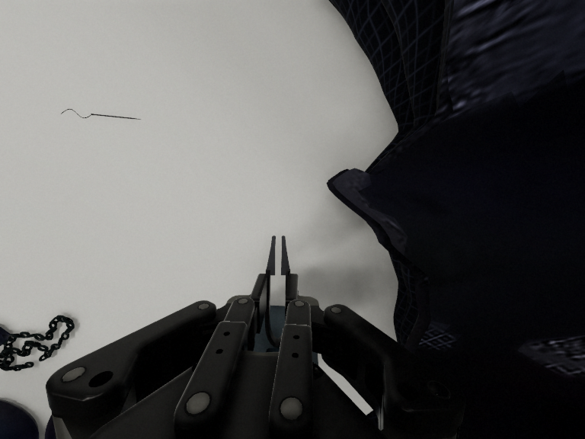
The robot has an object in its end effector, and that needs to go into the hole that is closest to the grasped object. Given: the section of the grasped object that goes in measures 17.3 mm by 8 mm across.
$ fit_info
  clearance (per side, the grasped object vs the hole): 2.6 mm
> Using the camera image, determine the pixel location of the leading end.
[276, 344]
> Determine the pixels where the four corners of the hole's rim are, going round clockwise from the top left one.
[266, 347], [298, 349], [297, 366], [263, 364]
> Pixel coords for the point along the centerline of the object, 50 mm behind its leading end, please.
[278, 274]
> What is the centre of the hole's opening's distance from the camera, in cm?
17.8 cm
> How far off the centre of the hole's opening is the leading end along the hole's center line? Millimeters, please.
2.6 mm
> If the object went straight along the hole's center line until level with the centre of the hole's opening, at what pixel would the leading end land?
[276, 347]
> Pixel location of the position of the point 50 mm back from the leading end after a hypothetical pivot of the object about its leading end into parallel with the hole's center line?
[278, 281]
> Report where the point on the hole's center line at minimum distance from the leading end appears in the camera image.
[281, 353]
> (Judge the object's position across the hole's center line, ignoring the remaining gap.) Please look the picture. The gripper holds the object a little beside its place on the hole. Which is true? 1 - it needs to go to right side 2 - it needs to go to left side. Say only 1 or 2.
1
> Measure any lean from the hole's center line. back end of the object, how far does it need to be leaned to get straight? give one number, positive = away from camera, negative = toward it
-14.1°
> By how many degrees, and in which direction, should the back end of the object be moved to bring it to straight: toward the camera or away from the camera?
14.1°, toward the camera
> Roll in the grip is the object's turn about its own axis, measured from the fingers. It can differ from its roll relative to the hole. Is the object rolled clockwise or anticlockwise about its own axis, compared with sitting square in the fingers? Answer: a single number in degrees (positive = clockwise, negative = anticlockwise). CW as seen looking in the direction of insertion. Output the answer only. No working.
-0.8
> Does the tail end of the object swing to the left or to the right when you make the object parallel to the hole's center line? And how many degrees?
Right, 0.4°
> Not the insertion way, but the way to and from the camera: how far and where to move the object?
7.5 mm closer to the camera
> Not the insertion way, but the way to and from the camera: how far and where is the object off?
7.5 mm too far from the camera
